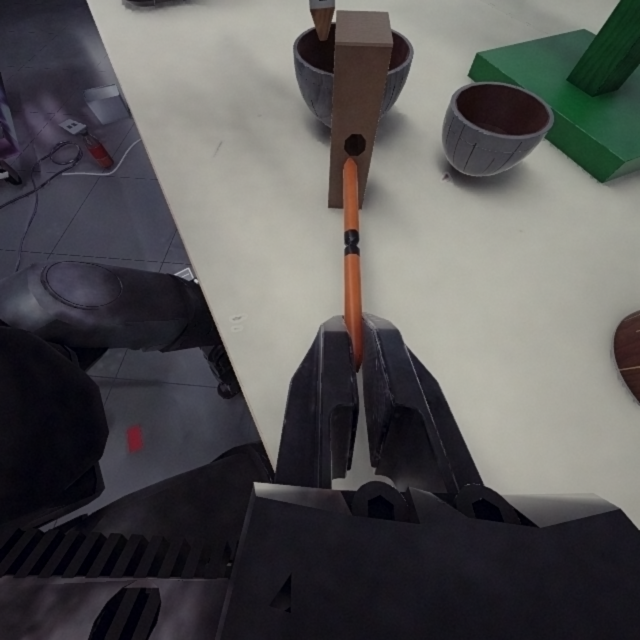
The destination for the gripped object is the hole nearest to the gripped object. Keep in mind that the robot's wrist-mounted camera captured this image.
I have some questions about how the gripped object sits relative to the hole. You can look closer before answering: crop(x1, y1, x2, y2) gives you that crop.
crop(290, 110, 400, 220)
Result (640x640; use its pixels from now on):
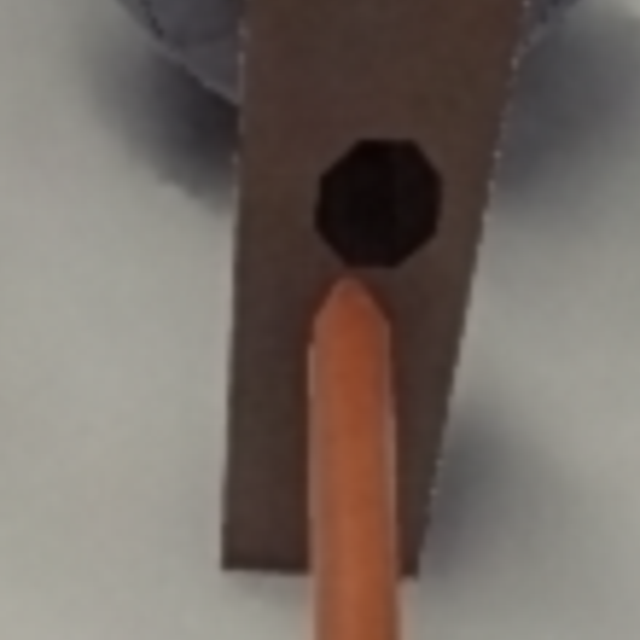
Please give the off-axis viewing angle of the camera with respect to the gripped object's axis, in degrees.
35.6
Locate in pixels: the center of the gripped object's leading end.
(348, 291)
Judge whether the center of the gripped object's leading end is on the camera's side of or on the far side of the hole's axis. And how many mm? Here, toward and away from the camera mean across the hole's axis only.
5.6 mm to the far side
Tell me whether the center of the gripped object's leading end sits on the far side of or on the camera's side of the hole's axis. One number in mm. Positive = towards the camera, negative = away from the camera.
-5.6
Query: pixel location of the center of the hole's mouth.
(379, 205)
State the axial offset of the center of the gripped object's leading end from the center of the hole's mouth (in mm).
2.6
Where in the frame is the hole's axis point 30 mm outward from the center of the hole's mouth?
(384, 450)
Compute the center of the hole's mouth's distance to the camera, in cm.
15.9 cm
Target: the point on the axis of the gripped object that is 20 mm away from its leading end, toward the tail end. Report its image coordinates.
(352, 454)
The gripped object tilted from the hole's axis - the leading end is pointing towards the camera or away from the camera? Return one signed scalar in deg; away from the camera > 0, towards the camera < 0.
-1.4
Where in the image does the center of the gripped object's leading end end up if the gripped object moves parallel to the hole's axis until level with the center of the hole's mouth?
(348, 272)
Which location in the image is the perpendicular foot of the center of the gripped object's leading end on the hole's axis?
(379, 225)
